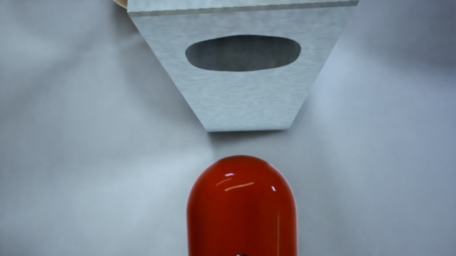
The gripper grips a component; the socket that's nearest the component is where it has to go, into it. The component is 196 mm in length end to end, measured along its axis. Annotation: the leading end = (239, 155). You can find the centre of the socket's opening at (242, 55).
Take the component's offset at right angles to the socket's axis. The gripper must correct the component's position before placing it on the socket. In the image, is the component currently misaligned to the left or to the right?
To the left

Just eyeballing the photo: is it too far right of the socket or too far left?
It's too far left.

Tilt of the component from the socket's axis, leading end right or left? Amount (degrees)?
left, 1°

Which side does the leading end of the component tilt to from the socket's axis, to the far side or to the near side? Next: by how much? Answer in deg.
near side, 7°

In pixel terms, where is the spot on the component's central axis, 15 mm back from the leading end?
(242, 246)

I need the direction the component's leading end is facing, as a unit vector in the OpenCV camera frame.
[-0.04, -1.00, 0.07]

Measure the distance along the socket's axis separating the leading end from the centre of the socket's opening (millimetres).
17.4 mm

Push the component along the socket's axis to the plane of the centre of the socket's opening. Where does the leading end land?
(236, 56)
